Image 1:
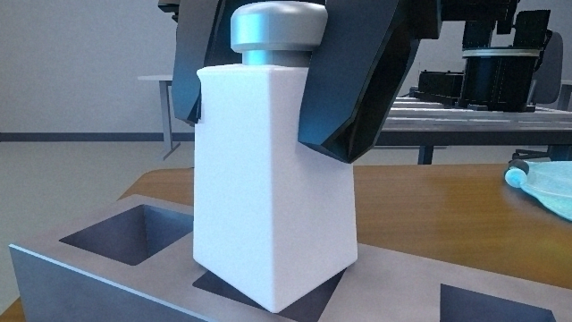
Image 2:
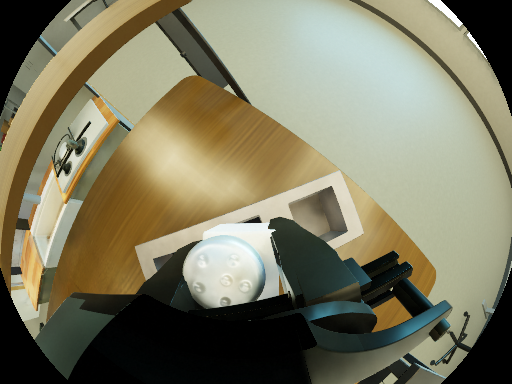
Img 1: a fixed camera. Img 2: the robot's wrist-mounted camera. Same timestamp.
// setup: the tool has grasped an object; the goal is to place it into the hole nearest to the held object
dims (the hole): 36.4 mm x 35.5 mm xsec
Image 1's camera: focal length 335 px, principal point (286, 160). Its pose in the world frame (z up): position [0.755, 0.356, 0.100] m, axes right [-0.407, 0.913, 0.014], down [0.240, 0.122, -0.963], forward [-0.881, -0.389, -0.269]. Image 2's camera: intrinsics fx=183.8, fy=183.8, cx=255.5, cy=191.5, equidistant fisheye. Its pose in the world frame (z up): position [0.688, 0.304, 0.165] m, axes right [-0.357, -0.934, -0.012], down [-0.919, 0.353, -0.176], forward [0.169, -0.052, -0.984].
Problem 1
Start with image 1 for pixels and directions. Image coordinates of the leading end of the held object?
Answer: (275, 260)
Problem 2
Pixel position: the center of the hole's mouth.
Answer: (279, 267)
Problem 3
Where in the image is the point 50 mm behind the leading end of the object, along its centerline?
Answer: (277, 89)
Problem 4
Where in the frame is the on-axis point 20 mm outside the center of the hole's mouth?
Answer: (280, 204)
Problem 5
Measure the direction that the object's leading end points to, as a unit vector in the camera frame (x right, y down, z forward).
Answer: [-0.01, 0.97, 0.25]
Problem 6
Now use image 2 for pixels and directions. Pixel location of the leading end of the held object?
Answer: (246, 249)
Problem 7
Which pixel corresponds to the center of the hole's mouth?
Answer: (242, 248)
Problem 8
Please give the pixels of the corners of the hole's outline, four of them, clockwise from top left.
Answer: (208, 232), (259, 214), (277, 263), (227, 280)
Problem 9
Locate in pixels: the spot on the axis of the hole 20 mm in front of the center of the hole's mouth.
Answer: (240, 253)
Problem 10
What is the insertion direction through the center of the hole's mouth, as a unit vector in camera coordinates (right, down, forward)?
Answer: [0.01, 0.18, 0.98]
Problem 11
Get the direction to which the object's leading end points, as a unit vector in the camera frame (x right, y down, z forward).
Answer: [0.00, 0.16, 0.99]
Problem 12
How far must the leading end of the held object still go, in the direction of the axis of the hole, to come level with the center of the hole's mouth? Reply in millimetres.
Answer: 1 mm
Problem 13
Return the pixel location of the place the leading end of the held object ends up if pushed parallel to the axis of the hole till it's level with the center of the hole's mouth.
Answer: (246, 249)
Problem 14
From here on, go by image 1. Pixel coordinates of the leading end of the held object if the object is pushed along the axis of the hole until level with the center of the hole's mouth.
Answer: (275, 264)
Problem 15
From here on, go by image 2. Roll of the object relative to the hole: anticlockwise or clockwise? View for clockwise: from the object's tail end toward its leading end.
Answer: Clockwise
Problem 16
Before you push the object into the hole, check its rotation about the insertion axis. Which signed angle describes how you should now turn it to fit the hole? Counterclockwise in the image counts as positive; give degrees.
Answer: +19°
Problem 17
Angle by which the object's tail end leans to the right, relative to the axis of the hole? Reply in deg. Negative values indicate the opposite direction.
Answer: 1
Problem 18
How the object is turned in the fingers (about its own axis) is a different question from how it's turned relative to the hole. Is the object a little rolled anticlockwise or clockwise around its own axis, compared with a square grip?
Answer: Clockwise
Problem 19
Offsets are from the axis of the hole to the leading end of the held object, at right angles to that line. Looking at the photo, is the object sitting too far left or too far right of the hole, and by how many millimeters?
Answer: Too far right, 2 mm
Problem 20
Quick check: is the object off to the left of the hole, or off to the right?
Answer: It's off to the right.
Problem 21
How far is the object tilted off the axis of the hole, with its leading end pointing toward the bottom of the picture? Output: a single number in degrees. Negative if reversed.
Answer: -1
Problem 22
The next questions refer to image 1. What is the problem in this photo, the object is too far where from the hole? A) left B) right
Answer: A
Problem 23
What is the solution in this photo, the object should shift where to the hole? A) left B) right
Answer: B
